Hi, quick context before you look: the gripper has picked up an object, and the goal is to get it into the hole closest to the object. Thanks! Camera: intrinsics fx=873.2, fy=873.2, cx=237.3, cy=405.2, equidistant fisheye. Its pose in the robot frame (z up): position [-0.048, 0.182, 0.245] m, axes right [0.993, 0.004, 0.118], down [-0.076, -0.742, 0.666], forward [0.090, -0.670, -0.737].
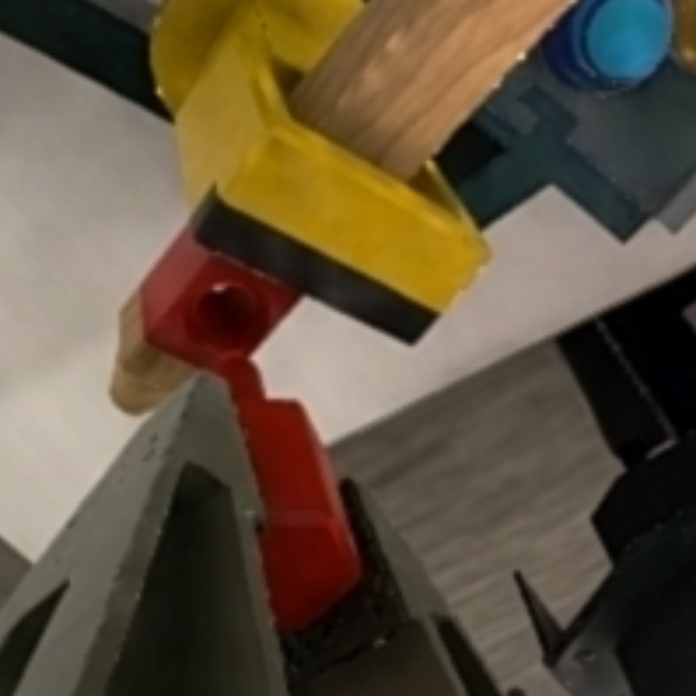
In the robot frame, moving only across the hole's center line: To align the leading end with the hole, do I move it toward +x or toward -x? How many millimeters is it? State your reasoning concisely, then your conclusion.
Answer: Move to the right ≈ 0.2 mm, along [0.99, 0.14, 0.00]
Move further from the camera ≈ -2.8 mm, along [0.14, -0.99, 0.00]
x: 0.2 × 0.99 + -2.8 × 0.14 = -0.2 mm
=> -x, 0.2 mm

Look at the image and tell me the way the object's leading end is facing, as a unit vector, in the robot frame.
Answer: [0.02, -0.14, -0.99]

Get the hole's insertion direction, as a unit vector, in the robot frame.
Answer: [0.00, 0.00, -1.00]

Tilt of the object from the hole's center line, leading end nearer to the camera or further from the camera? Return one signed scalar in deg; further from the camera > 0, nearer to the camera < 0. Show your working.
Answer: If it were straight, the object would be seen about 40° from end-on
It's seen about 31° from end-on
Its rear end leans 40 - 31 = 9° nearer to the camera, so its leading end points further from the camera
=> 9

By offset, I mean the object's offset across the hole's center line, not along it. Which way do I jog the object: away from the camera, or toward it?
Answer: toward

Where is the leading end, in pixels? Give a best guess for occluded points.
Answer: (232, 359)

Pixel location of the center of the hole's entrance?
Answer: (226, 317)

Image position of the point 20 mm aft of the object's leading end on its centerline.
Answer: (248, 442)

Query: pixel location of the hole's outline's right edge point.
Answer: (265, 310)

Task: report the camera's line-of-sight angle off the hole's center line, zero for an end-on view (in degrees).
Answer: 37°

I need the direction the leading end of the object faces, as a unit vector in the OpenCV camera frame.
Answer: [-0.10, -0.55, 0.83]

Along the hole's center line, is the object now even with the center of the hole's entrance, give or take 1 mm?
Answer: No

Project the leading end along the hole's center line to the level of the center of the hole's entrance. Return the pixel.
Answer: (227, 333)

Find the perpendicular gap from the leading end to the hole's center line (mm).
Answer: 2.8 mm
